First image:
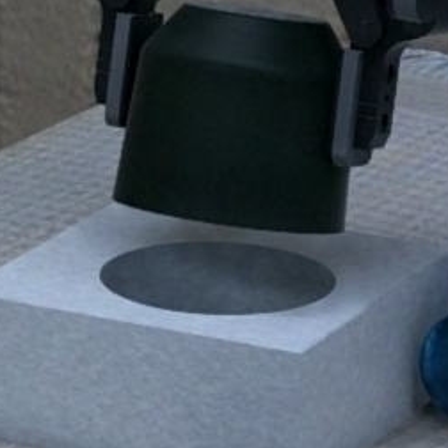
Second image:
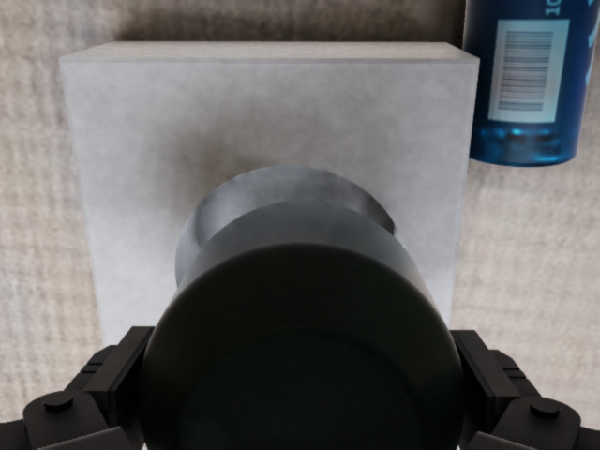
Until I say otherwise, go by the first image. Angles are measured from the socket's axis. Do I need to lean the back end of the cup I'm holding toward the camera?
Yes.
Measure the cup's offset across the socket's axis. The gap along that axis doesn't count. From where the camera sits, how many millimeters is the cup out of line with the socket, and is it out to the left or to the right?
3 mm, to the right
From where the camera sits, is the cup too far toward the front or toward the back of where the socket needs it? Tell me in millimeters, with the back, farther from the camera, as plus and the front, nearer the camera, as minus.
-6 mm
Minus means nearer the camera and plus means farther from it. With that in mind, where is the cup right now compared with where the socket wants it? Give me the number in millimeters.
-6 mm
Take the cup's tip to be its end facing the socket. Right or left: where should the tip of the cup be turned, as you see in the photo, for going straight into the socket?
right
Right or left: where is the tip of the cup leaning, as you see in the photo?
left
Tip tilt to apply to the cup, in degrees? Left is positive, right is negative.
-6°
